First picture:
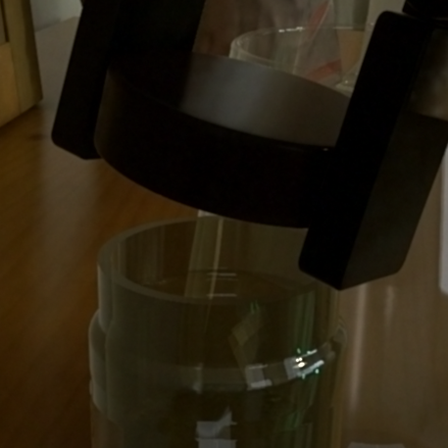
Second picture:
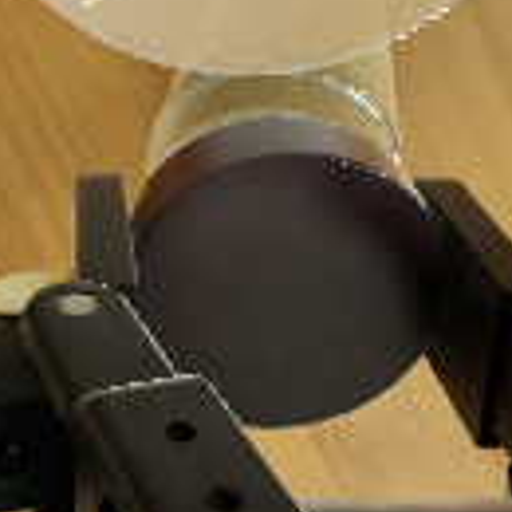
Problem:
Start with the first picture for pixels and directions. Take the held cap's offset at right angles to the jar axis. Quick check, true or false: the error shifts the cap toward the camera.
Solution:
False
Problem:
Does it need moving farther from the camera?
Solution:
No.
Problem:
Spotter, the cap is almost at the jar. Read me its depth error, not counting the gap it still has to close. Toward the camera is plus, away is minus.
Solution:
-2 mm
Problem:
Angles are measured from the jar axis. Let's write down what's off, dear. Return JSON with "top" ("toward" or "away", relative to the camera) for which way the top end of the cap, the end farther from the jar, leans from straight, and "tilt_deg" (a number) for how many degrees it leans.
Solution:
{"top": "toward", "tilt_deg": 2.6}
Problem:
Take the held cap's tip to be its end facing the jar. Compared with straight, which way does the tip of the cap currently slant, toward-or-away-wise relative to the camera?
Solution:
Away from the camera
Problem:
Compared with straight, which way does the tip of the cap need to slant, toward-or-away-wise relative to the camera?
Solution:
Toward the camera
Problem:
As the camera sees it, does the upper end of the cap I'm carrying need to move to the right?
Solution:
No
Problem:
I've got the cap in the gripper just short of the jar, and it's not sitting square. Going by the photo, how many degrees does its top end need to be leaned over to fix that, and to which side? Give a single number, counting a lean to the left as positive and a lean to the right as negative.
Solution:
12.2°
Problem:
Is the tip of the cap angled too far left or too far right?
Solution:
Too far left
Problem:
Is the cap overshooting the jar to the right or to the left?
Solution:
right
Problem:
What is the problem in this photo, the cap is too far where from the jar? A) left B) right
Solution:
B
